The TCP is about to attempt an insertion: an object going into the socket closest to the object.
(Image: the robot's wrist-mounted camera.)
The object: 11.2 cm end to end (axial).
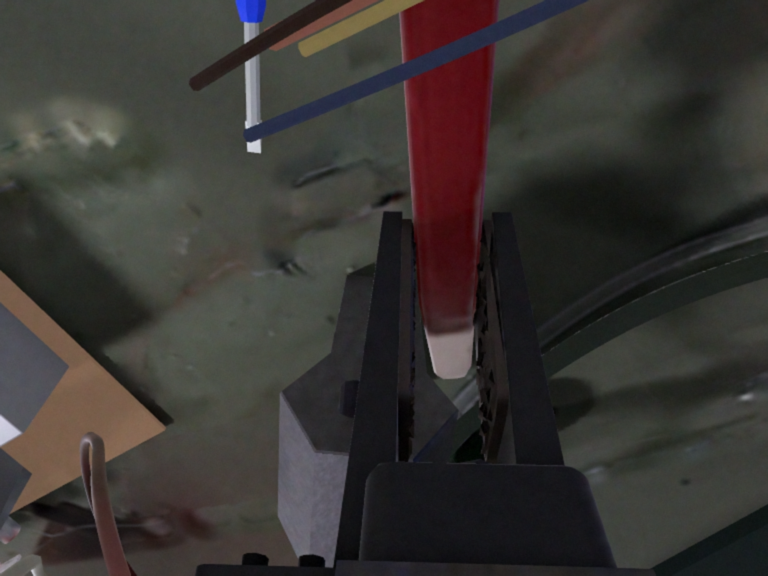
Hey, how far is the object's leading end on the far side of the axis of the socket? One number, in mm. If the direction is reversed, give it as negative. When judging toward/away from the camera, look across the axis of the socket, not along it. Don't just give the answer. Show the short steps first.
Leading end at [450, 366], socket at [369, 399]
Gap along the axis ≈ 17.2 mm
Pushed straight in, it lands at [441, 419]
Its miss has a component of 9.1 px towards the camera
Scale that way ≈ 2.54 px/mm
Offset = 9.1 / 2.54 = 3.6 mm
Answer: -3.6

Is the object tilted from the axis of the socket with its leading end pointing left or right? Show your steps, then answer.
Leading end at [450, 366]
50 mm back along its center line: [446, 176]
If it were straight, that would be at [483, 175]
The difference has a component of 36.9 px left
At about 4.84 px/mm, that's 36.9 / 4.84 = 7.6 mm
Its tail end leans asin(7.6 / 50) = 9° that way, so its leading end points right
Answer: right

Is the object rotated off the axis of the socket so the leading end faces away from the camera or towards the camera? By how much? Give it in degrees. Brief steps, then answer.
If it were straight, the object would be seen about 53° from end-on
It's seen about 51° from end-on
Its tail end leans 53 - 51 = 2° towards the camera, so its leading end points away from the camera
Answer: away, 2°
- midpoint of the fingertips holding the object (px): [444, 256]
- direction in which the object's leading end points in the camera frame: [0.07, 0.84, 0.53]
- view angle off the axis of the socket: 50°
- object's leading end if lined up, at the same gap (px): [375, 346]
